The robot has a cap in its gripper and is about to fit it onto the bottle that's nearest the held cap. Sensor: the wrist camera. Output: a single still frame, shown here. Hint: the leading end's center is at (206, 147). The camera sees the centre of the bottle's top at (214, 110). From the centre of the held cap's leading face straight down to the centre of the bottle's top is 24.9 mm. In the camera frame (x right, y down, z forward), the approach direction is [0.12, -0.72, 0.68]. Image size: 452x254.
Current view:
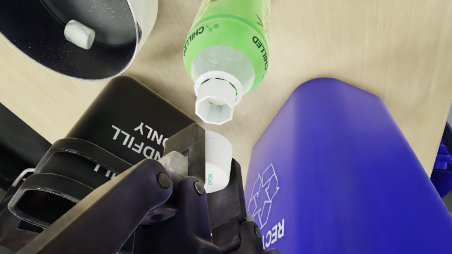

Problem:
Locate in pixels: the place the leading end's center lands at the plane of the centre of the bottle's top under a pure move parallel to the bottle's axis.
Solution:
(212, 116)
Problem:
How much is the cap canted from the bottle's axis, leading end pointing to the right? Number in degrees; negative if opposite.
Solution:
-1
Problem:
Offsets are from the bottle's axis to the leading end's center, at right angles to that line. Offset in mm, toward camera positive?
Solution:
-5.2 mm
